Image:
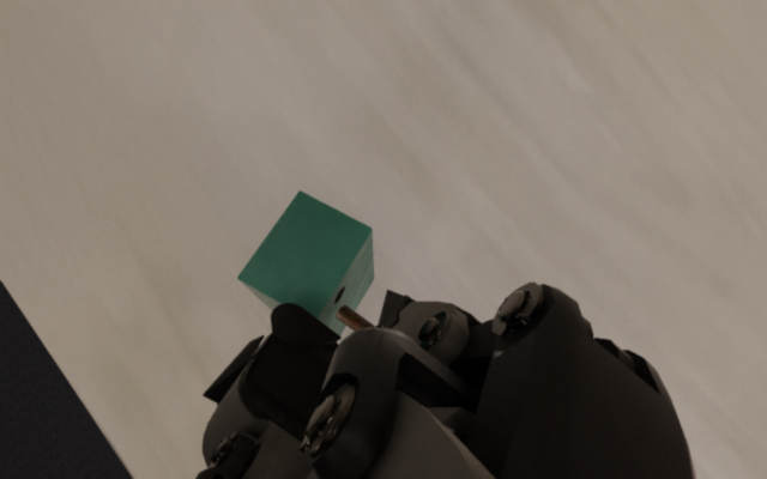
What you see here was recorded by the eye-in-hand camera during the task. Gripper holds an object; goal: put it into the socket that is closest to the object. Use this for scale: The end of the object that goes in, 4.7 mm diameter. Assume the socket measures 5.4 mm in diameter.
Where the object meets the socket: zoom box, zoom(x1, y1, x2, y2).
zoom(300, 260, 420, 380)
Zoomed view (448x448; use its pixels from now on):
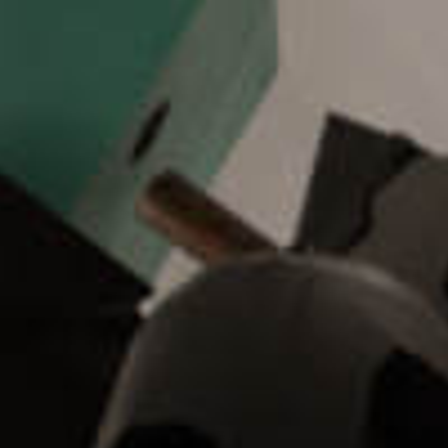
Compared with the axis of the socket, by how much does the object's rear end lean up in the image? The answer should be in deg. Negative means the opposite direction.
-6
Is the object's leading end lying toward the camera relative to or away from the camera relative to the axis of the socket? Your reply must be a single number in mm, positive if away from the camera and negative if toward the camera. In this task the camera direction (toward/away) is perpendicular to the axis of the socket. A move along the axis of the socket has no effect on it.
-0.8
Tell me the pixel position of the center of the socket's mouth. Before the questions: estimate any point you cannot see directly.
(149, 132)
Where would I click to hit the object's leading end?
(151, 190)
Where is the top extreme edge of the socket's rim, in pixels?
(166, 103)
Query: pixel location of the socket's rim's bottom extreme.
(133, 161)
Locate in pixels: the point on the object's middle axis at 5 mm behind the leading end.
(198, 224)
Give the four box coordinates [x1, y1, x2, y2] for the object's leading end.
[132, 166, 168, 214]
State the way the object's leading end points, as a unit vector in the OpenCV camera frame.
[-0.81, -0.53, 0.25]
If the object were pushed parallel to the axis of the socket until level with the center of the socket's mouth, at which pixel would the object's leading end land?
(123, 174)
